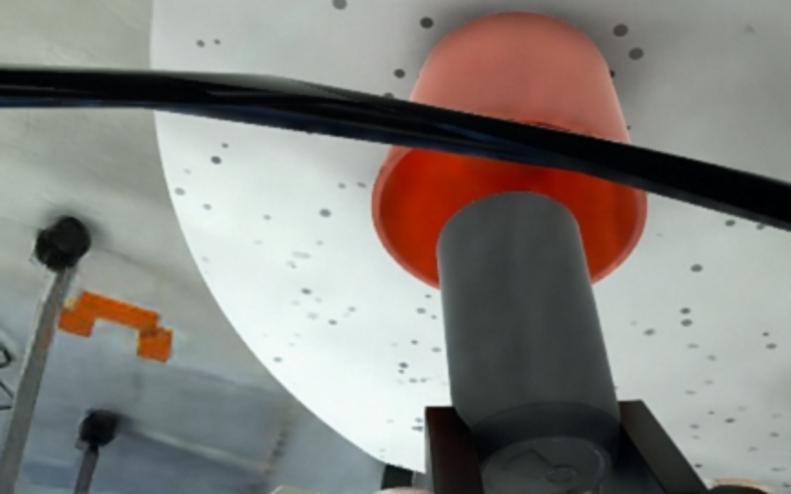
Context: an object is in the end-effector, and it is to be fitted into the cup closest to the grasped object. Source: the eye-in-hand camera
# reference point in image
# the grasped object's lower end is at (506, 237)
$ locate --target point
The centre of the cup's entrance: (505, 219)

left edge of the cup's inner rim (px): (379, 215)
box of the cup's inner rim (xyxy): [380, 120, 637, 300]
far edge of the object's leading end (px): (504, 282)
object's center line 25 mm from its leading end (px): (522, 337)
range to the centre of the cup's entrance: 20.6 cm
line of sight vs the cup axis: 46.4°
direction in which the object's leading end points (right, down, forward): [-0.02, -0.80, 0.59]
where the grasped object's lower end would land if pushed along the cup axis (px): (508, 193)

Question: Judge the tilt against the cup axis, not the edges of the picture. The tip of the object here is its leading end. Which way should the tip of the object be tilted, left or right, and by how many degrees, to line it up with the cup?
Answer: Right, 8.8 degrees

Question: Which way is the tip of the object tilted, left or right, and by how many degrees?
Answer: Left, 8.8 degrees

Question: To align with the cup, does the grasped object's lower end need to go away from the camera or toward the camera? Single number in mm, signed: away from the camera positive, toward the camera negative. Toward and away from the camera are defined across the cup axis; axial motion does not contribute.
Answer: 7.8
